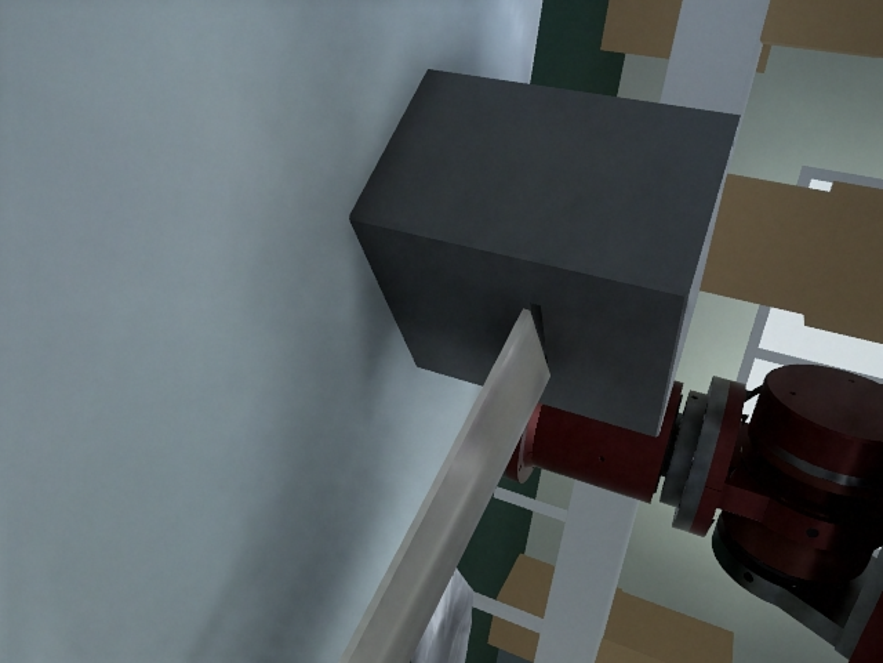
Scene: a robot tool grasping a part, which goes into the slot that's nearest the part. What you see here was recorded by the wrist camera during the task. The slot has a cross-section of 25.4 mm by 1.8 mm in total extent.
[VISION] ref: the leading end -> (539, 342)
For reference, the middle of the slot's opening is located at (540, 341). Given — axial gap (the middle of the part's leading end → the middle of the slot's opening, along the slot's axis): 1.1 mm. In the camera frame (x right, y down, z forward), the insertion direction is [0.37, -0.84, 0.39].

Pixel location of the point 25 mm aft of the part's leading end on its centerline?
(475, 469)

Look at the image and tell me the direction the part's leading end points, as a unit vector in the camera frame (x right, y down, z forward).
[0.46, -0.81, 0.37]

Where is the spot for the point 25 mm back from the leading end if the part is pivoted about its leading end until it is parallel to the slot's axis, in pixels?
(489, 475)

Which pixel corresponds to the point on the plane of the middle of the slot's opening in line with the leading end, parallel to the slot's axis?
(541, 336)

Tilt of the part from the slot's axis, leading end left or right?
Right

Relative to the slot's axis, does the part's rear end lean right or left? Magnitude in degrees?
6° left

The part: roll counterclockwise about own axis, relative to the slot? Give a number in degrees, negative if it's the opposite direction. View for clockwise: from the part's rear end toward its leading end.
+4

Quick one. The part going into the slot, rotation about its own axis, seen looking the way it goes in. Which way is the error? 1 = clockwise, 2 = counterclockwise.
2
